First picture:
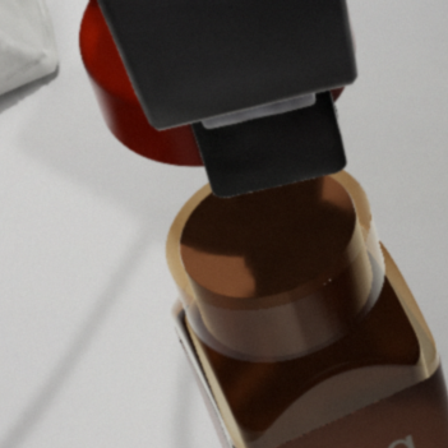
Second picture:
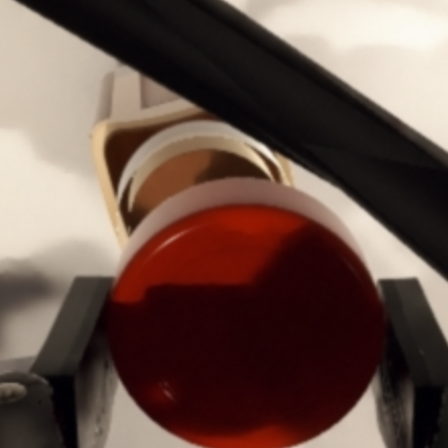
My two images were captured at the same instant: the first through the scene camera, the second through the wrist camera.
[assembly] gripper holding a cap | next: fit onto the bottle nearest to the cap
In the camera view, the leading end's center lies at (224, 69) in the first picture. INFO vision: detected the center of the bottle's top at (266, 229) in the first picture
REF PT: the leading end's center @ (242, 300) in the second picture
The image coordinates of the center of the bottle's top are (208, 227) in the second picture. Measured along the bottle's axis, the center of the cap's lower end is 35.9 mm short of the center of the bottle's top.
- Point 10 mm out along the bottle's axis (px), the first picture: (253, 191)
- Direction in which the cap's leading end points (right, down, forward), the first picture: [0.31, 0.61, 0.73]
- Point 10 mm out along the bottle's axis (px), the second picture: (212, 243)
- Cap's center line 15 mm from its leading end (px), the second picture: (244, 339)
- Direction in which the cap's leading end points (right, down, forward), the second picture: [0.01, -0.37, 0.93]
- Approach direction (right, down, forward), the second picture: [-0.06, -0.36, 0.93]
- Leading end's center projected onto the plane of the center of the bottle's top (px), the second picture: (224, 232)
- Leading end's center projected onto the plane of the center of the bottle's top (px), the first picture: (270, 215)
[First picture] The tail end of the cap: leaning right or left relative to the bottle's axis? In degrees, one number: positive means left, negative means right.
-0.3
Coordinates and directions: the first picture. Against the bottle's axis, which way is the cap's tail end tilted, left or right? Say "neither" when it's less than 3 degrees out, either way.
neither
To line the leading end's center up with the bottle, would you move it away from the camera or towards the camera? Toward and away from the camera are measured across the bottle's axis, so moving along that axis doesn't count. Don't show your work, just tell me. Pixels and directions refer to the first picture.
Towards
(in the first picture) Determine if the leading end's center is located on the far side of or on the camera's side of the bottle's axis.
Far side
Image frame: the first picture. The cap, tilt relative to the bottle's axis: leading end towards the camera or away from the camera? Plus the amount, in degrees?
Away, 4.5 degrees
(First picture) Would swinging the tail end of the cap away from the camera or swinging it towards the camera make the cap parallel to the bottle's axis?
Away
